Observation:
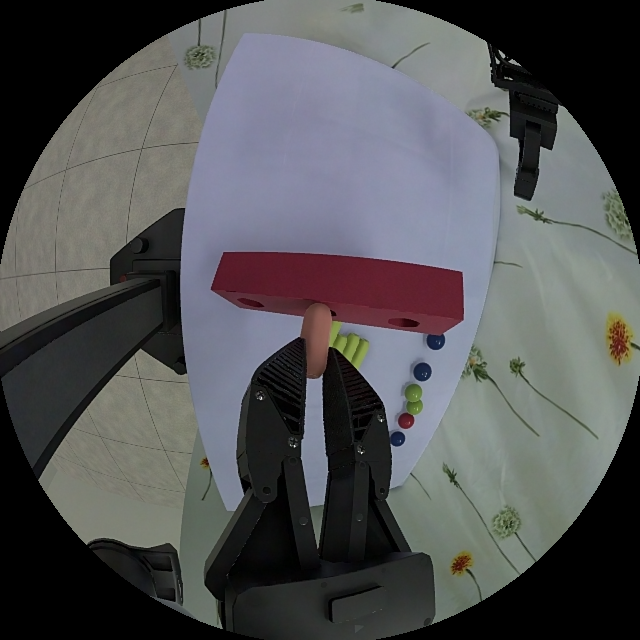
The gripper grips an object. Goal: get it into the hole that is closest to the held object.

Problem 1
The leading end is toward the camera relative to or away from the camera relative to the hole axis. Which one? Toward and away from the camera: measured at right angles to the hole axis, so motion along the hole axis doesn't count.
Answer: toward

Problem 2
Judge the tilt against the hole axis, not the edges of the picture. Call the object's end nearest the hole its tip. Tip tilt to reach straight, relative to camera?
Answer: 17° toward the camera.

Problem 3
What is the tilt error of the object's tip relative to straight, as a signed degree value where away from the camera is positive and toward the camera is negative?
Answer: +17°

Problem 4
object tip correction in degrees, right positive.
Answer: 2
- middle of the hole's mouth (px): (321,311)
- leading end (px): (319,307)
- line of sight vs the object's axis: 57°
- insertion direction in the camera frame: [0.19, -0.96, 0.22]
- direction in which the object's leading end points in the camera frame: [0.13, -0.85, 0.50]
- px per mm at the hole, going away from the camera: 0.3
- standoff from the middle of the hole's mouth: 1.8 mm
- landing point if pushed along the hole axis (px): (320,305)
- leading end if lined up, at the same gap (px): (320,314)
